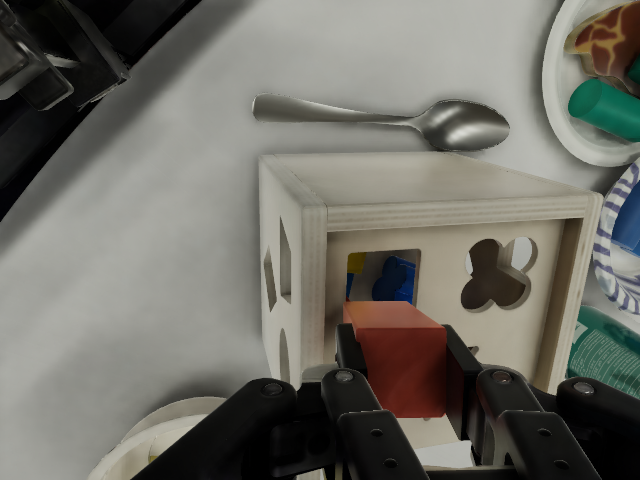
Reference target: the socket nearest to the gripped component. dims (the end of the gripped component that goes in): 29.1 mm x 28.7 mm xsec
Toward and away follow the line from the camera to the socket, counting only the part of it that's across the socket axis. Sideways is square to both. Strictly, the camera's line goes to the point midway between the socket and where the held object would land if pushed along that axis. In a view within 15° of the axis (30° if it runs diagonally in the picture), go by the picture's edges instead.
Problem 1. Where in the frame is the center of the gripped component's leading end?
[375, 333]

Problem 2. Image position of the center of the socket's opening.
[382, 286]

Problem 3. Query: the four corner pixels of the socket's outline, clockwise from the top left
[347, 253], [421, 248], [414, 317], [344, 324]

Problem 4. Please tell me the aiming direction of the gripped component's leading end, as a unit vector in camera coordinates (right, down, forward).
[-0.02, -0.01, 1.00]

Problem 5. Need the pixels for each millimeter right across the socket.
2.2

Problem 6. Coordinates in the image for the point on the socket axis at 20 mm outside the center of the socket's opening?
[400, 306]

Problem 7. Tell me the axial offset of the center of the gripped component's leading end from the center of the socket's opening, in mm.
9.4 mm

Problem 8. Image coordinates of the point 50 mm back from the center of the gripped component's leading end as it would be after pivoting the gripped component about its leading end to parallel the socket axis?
[426, 404]

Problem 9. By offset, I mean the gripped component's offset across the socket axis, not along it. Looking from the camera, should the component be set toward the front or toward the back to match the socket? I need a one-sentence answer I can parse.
It should be set toward the front.

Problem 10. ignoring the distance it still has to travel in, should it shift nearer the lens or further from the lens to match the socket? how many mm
nearer the lens, 10.6 mm

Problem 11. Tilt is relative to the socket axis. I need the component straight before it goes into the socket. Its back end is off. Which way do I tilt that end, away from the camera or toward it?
Away from the camera.

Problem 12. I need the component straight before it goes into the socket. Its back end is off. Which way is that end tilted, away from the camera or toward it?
Toward the camera.
